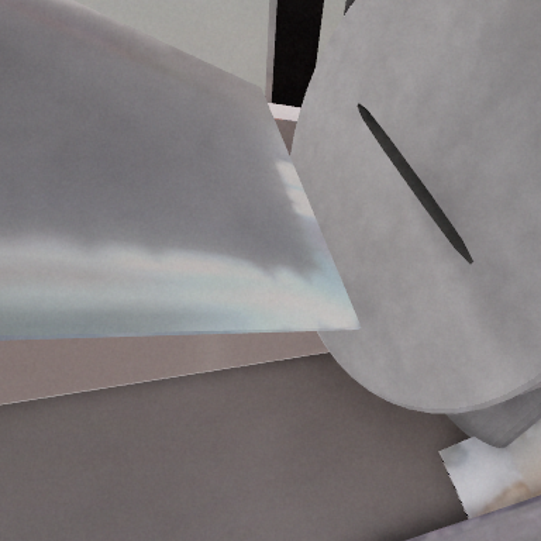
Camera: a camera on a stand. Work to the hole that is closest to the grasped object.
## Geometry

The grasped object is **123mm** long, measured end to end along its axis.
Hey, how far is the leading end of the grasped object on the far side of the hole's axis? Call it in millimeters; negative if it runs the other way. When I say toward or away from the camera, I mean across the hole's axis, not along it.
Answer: -6

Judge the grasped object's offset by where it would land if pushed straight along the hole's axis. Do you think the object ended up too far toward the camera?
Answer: Yes

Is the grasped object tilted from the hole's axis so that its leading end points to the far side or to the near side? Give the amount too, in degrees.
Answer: far side, 3.6°

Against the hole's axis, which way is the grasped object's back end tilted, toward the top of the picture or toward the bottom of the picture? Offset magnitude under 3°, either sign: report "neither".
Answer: up

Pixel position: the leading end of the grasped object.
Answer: (302, 191)

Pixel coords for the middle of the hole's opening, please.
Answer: (407, 173)

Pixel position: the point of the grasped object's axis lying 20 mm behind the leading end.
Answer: (155, 149)

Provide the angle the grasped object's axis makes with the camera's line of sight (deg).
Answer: 55.2°

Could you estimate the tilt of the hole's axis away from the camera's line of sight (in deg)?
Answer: 46.5°

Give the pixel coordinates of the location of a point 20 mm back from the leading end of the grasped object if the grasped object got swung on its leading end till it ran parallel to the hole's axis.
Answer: (149, 163)

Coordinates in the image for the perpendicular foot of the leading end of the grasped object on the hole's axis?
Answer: (290, 142)

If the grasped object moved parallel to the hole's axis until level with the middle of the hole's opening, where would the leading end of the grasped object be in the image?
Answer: (421, 212)
